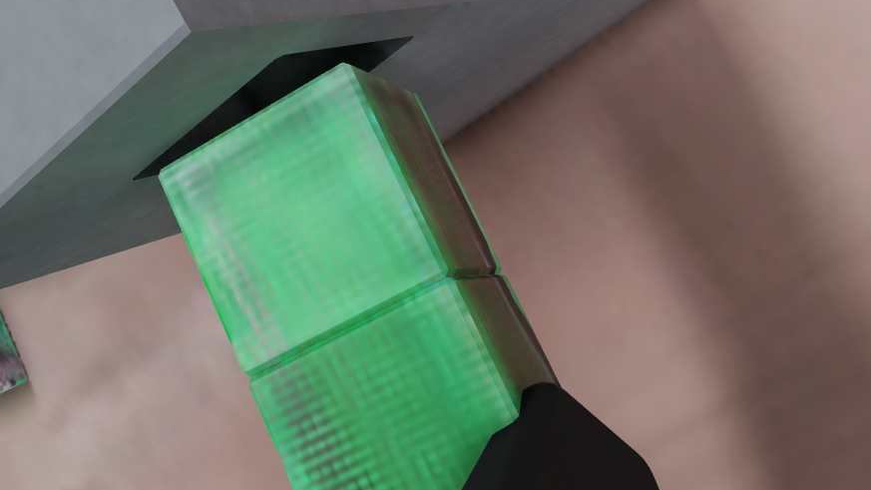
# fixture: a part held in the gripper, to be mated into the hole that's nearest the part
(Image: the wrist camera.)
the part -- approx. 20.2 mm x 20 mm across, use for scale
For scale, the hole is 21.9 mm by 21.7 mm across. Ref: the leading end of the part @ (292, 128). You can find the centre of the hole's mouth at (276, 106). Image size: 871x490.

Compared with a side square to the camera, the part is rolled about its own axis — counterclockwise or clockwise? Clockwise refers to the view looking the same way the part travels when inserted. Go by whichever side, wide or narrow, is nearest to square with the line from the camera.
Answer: Counterclockwise
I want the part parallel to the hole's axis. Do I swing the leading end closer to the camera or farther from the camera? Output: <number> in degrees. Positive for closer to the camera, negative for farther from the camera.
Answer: 4
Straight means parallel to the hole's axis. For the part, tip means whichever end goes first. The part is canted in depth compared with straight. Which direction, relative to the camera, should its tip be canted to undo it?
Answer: Toward the camera
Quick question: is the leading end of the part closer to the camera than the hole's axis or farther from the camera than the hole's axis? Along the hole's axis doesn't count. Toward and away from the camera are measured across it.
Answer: Closer
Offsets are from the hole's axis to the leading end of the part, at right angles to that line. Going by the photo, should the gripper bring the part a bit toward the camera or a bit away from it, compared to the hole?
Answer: A bit away from the camera, 1 mm.
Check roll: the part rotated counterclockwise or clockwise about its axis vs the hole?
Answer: Clockwise
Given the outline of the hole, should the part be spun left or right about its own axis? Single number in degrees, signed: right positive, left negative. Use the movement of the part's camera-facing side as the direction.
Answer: -19
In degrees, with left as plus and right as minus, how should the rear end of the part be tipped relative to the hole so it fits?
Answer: -4°
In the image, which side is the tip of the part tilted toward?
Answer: Right
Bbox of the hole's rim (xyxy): [128, 35, 416, 181]
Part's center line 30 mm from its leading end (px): (430, 425)
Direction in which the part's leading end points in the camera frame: [-0.42, -0.89, 0.20]
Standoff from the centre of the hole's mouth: 3 mm
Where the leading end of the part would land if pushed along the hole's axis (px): (278, 103)
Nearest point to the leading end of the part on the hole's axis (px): (290, 132)
